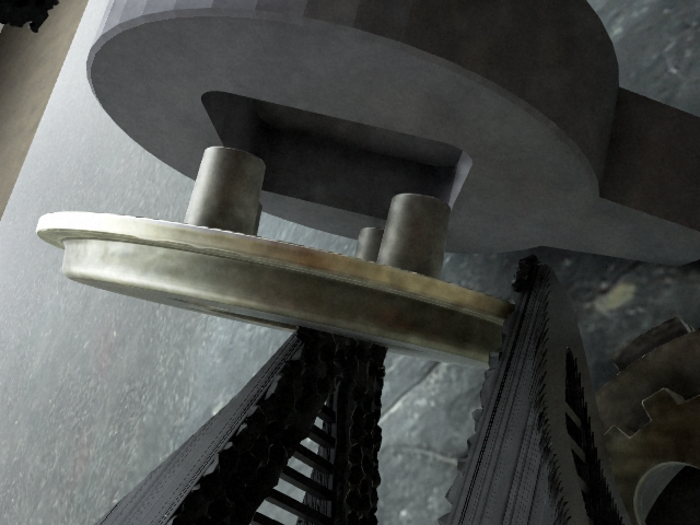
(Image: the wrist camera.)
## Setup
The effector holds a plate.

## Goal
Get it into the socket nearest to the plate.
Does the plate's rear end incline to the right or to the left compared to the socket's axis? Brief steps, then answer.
Leading end at [320, 200]
30 mm back along its center line: [292, 327]
If it were straight, that would be at [285, 325]
The difference has a component of 7.6 px to the right
At about 4.49 px/mm, that's 7.6 / 4.49 = 1.7 mm
Its rear end leans asin(1.7 / 30) = 3° that way, so its leading end points to the left
So: right

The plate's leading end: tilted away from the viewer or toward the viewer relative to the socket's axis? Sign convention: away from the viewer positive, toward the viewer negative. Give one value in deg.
-4

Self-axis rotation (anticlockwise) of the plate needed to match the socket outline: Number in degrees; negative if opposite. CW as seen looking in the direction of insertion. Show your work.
Across its leading end, its midline runs from [211, 174] to [424, 225]
Matched to the socket, that would run from [214, 179] to [428, 221]
So it's rolled about 11° clockwise
So: 11

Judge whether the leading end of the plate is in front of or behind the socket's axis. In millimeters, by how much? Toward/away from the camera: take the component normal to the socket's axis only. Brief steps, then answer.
Leading end at [320, 200], socket at [337, 171]
Gap along the axis ≈ 5.8 mm
Pushed straight in, it lands at [326, 177]
Its miss has a component of 8.7 px away from the viewer
Scale that way ≈ 1.5 px/mm
Offset = 8.7 / 1.5 = 5.8 mm
So: behind, 5.8 mm

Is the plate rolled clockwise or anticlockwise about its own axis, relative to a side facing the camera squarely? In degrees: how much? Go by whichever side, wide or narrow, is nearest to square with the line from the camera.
clockwise, 3°
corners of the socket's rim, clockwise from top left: [192, 84], [478, 150], [440, 233], [243, 185]
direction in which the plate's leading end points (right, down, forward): [0.20, -0.97, 0.15]
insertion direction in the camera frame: [0.25, -0.94, 0.22]
